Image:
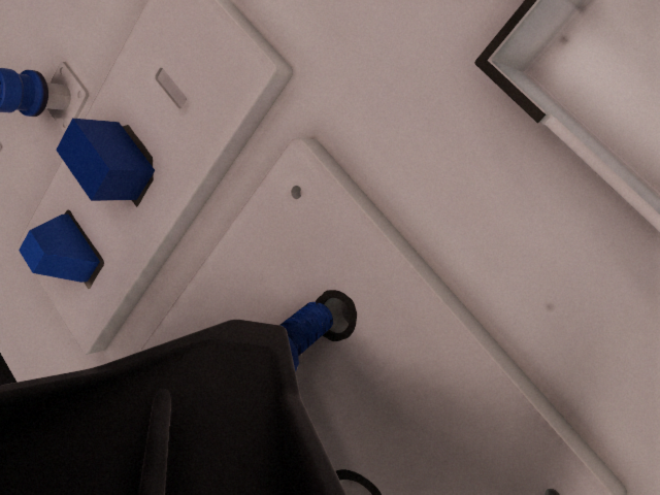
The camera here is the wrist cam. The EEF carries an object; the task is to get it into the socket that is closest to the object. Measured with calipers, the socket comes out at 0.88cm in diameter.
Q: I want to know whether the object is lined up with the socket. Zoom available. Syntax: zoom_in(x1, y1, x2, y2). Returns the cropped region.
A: zoom_in(250, 260, 370, 380)
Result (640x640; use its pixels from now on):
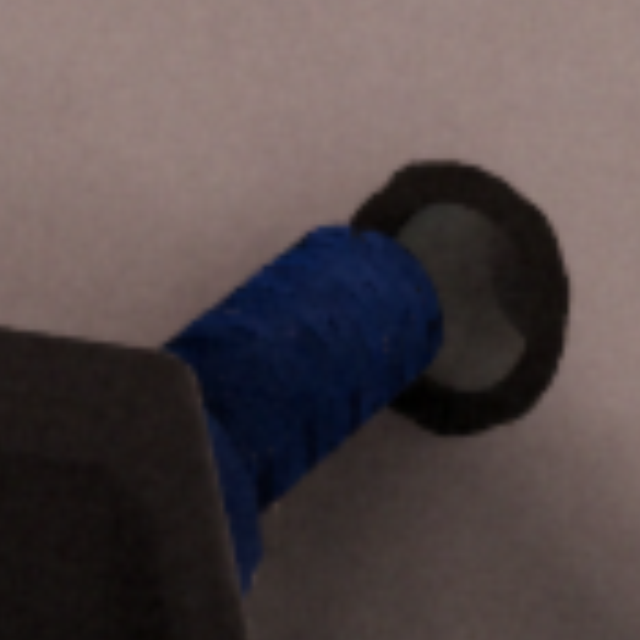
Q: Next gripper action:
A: Swing the object's tail end 15° up in the image, pivoting on its leading end. Move the object 0.08 cm down in the image and 0.32 cm closer to the camera. Then guide it straight in.
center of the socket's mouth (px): (451, 298)
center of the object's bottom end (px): (363, 304)
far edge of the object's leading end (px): (293, 324)
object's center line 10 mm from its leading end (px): (254, 395)
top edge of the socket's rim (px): (425, 205)
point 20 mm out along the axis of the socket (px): (184, 374)
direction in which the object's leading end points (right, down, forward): [0.47, -0.31, 0.83]
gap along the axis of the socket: 0.23 cm
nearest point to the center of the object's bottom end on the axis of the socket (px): (422, 307)
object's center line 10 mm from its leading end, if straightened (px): (232, 340)
